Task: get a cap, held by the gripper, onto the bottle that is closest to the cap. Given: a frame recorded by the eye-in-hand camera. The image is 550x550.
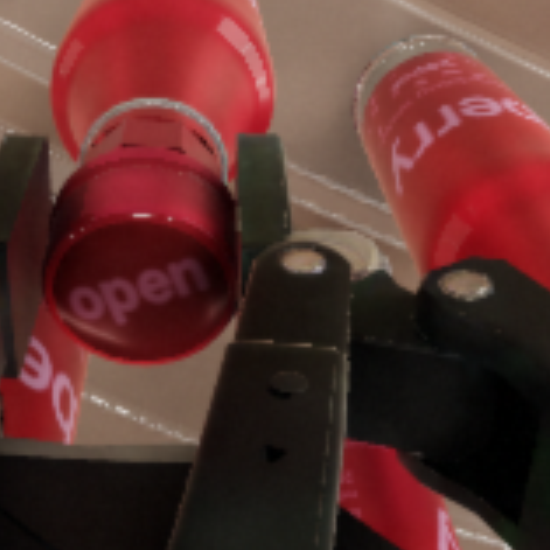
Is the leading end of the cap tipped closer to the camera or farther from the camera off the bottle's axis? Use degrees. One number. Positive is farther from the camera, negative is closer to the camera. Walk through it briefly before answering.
Leading end at [145, 229]
10 mm back along its center line: [142, 265]
If it were straight, that would be at [142, 257]
The difference has a component of 7.8 px farther from the camera
At about 6.08 px/mm, that's 7.8 / 6.08 = 1.3 mm
Its rear end leans asin(1.3 / 10) = 7° that way, so its leading end points closer to the camera
Answer: -7
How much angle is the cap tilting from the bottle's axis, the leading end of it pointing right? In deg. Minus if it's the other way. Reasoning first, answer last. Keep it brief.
Leading end at [145, 229]
10 mm back along its center line: [142, 265]
If it were straight, that would be at [142, 257]
The difference has a component of 1.3 px right
At about 6.96 px/mm, that's 1.3 / 6.96 = 0.2 mm
Its rear end leans asin(0.2 / 10) = 1° that way, so its leading end points left
Answer: -1
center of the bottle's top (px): [147, 211]
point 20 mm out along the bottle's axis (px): [140, 266]
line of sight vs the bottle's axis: 24°
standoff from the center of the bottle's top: 5.7 mm
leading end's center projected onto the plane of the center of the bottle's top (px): [147, 214]
